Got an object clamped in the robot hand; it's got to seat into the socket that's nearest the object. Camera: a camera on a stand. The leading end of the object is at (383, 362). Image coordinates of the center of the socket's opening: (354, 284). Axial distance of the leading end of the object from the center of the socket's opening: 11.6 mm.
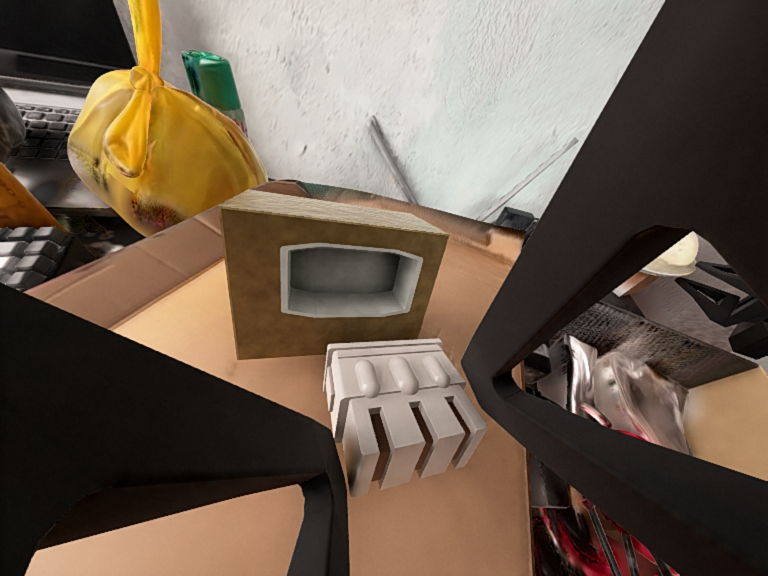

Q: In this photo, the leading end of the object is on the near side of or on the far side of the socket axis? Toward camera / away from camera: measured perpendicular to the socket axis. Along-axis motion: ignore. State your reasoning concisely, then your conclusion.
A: Leading end at (383, 362), socket at (354, 284)
Gap along the axis ≈ 11.6 mm
Pushed straight in, it lands at (375, 341)
Its miss has a component of 60.7 px to the far side
Scale that way ≈ 2.07 px/mm
Offset = 60.7 / 2.07 = 29.3 mm
=> Far side

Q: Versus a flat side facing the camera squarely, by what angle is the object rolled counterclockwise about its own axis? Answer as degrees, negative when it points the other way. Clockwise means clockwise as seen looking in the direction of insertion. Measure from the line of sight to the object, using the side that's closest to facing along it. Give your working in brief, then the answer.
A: Across its leading end, its midline runs from (325, 367) to (432, 358)
Square to the camera, that would run from (329, 386) to (434, 339)
So it's rolled about 26° clockwise
=> -26
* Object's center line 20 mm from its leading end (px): (402, 410)
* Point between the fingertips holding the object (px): (408, 418)
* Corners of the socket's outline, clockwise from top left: (287, 243), (419, 254), (404, 314), (287, 315)
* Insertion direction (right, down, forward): [-0.28, -0.47, 0.84]
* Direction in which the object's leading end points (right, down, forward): [-0.29, -0.47, 0.83]
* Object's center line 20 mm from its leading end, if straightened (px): (401, 410)
